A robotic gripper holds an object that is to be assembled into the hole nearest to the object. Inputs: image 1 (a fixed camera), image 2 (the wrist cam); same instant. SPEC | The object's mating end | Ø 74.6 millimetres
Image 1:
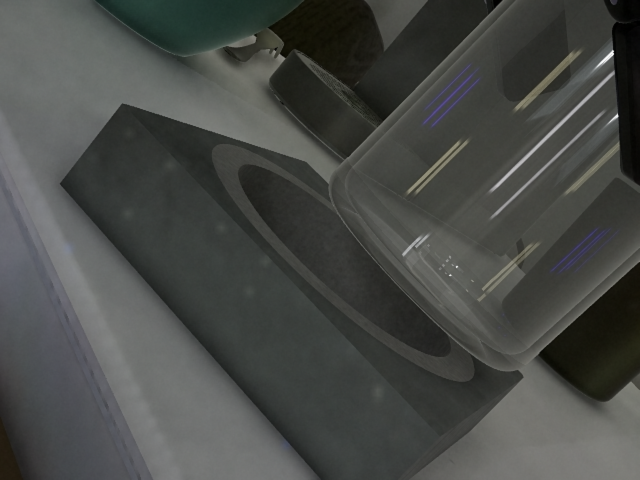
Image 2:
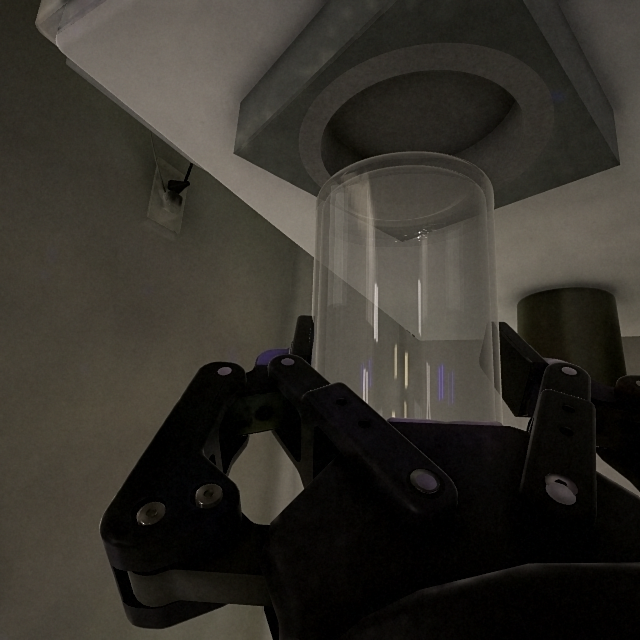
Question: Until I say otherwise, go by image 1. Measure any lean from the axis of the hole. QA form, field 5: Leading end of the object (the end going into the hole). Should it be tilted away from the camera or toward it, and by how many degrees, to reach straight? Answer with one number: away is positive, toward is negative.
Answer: 4°
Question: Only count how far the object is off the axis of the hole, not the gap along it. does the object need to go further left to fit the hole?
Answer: yes
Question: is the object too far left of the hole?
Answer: no
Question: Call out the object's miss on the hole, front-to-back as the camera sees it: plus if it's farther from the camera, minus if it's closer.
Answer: +6.9 mm
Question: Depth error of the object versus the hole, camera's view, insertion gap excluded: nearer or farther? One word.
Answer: farther
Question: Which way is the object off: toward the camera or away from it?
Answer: Away from the camera, 6.9 mm.
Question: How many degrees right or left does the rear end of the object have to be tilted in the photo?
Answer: 3° left.
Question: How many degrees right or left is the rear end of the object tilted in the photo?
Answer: 3° right.
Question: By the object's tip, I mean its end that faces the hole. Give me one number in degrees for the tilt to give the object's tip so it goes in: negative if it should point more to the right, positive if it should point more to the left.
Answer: -3°
